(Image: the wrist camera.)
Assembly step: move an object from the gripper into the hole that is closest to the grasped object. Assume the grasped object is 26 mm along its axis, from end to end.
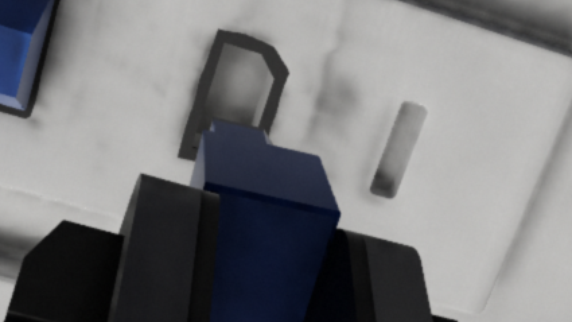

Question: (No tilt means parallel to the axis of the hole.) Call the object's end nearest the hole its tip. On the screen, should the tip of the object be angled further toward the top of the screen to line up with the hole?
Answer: No
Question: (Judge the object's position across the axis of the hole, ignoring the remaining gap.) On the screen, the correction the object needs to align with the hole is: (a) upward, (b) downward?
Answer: (b) downward
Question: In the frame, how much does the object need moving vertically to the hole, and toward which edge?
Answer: 2 mm, toward the bottom edge
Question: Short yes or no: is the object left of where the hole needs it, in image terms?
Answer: Yes
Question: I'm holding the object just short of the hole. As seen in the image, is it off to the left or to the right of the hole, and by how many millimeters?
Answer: To the left, 2 mm
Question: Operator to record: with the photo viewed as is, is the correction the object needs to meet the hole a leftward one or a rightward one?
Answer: Rightward
